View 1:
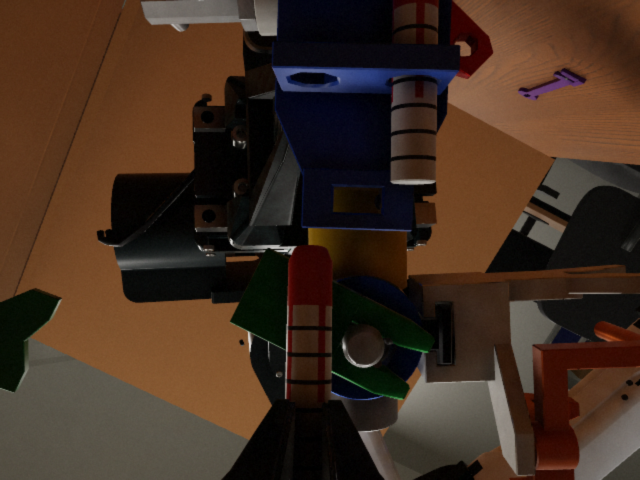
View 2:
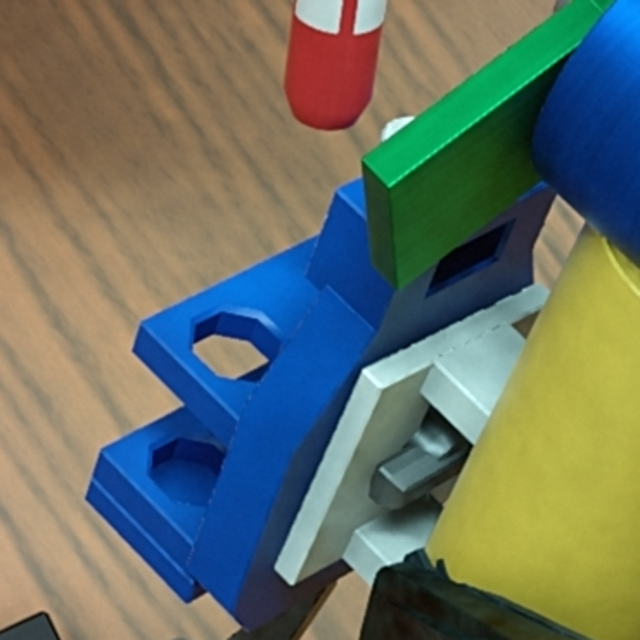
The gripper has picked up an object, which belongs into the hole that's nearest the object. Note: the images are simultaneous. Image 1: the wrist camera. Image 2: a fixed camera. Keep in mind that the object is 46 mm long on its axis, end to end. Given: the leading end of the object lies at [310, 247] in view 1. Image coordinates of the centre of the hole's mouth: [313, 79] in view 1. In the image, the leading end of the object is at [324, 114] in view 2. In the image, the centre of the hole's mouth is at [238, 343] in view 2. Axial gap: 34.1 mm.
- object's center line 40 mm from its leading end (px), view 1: [307, 454]
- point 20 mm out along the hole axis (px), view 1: [311, 178]
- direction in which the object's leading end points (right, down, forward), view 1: [0.01, -0.98, 0.19]
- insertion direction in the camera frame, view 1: [0.02, -1.00, -0.04]
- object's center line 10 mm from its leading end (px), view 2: [336, 28]
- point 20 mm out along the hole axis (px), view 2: [287, 212]
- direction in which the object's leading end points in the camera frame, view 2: [-0.14, 0.80, 0.59]
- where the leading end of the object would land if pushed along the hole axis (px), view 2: [239, 343]
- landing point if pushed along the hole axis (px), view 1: [313, 80]
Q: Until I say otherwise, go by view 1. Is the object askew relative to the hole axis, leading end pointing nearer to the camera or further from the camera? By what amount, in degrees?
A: further, 13.4 degrees
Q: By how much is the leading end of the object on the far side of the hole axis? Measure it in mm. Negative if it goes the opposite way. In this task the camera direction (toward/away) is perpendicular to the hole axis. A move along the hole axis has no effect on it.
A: 0
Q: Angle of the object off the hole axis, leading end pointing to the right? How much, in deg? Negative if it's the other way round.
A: 0.0
